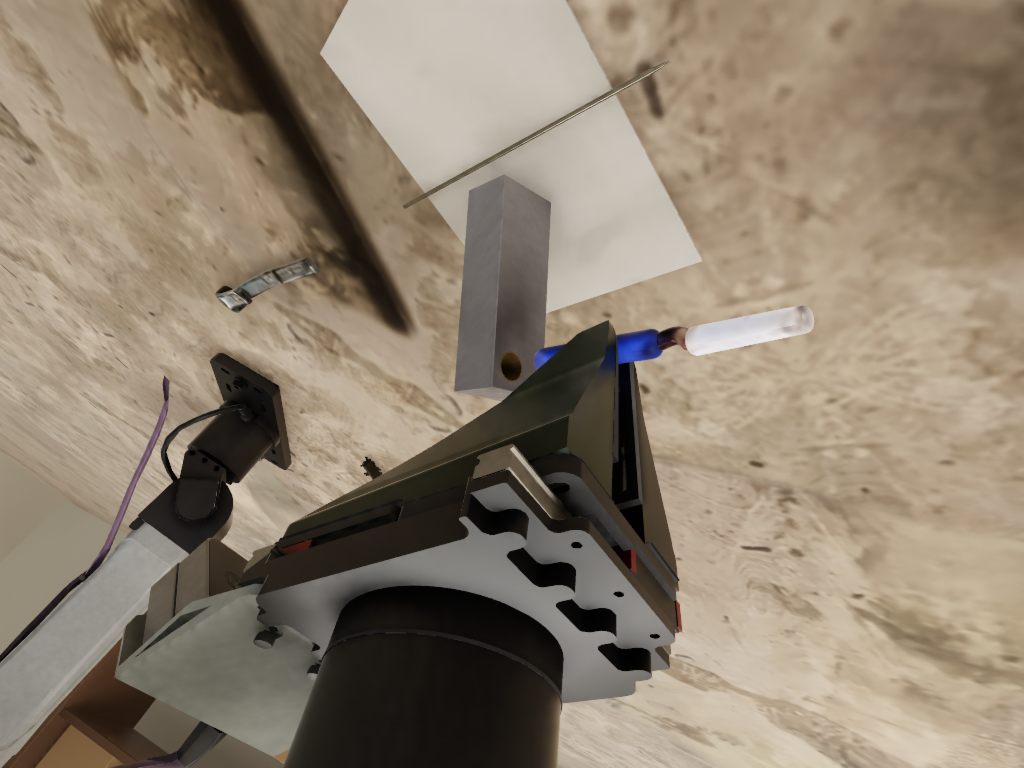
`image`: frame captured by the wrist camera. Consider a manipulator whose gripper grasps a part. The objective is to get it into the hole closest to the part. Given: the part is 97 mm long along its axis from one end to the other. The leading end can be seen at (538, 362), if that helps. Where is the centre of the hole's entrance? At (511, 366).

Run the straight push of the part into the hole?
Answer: No. Move the part 2.7 mm toward the camera. Then push it straight in.
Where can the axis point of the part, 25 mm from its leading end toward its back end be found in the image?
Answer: (592, 352)
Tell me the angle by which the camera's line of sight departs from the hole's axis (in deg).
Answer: 47 degrees
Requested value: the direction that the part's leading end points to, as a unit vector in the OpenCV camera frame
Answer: [-0.72, 0.11, 0.69]
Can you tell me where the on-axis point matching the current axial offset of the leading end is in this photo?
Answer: (534, 363)
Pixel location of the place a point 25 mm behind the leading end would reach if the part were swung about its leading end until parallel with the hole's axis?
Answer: (592, 354)
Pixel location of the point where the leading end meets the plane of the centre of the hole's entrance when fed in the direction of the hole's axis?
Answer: (516, 365)
